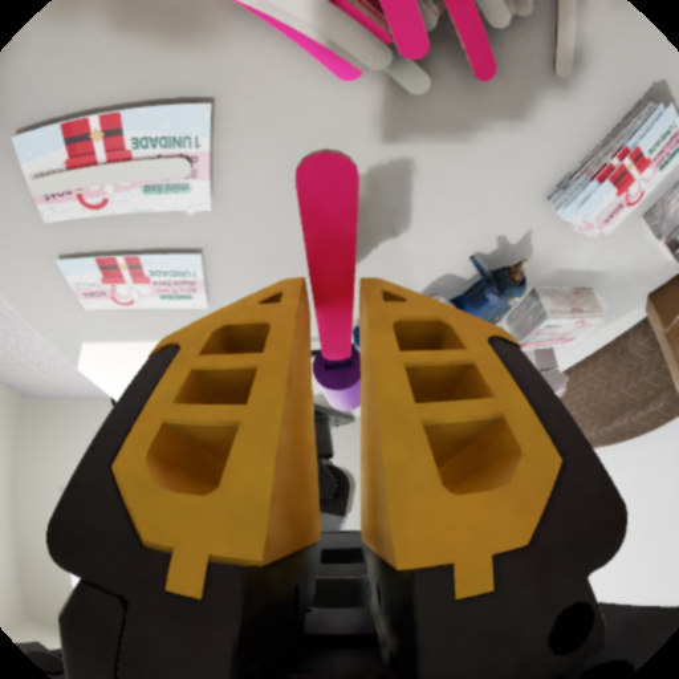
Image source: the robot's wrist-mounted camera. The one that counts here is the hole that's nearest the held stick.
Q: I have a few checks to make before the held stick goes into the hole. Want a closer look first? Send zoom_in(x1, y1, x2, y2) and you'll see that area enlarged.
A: zoom_in(280, 270, 420, 410)
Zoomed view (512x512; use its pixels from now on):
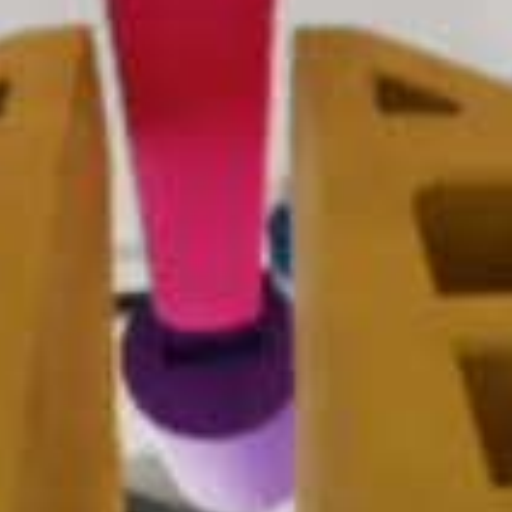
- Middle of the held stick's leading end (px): (208, 325)
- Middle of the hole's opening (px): (211, 349)
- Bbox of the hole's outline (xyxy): [157, 328, 266, 370]
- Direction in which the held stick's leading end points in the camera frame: [0.01, 0.43, 0.90]
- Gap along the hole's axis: 11 mm
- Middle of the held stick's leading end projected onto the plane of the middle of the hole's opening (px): (219, 363)
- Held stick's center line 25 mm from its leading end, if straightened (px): (172, 207)
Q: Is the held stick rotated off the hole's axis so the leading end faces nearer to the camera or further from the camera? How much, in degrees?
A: 2 deg further
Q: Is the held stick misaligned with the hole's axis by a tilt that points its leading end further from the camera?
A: Yes
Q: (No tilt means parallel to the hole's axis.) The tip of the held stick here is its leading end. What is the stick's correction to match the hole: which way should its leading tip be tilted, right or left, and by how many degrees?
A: Right, 5 degrees
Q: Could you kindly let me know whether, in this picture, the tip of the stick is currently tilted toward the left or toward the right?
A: The tip is tilted toward the left.
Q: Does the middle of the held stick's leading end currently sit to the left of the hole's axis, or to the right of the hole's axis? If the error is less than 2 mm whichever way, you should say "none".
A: none
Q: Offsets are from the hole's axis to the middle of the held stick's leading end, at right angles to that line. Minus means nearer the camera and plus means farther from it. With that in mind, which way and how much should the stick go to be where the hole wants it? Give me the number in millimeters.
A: +2 mm
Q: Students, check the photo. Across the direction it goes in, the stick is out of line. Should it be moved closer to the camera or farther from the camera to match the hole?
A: Farther
